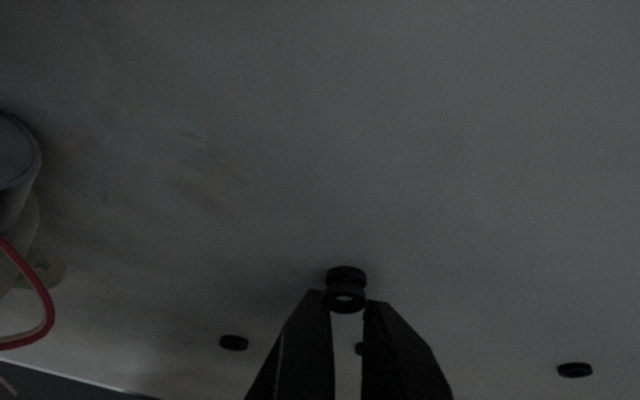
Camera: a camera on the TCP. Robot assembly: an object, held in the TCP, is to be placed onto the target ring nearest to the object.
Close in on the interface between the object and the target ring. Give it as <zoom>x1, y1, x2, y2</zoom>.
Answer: <zoom>290, 240, 390, 340</zoom>
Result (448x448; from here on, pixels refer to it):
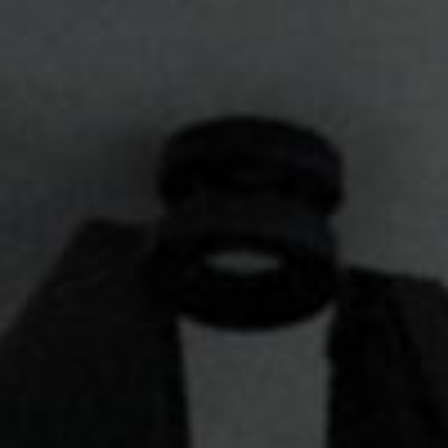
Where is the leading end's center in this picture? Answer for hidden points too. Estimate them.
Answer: (243, 244)
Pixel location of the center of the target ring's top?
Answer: (249, 196)
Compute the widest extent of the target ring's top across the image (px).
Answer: 189
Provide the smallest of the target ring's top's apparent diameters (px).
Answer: 87
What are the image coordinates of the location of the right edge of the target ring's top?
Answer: (345, 202)
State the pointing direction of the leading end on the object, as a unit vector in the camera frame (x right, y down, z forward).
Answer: [0.06, -0.71, 0.71]
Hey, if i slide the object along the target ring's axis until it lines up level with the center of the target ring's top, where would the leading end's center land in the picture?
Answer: (246, 182)
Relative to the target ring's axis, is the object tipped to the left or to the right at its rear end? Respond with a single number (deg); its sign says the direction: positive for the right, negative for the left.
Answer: 1
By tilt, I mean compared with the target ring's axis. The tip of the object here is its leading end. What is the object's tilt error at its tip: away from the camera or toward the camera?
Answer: The tip is off by 7° away from the camera.
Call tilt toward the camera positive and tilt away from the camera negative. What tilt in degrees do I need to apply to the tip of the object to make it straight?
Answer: +7°
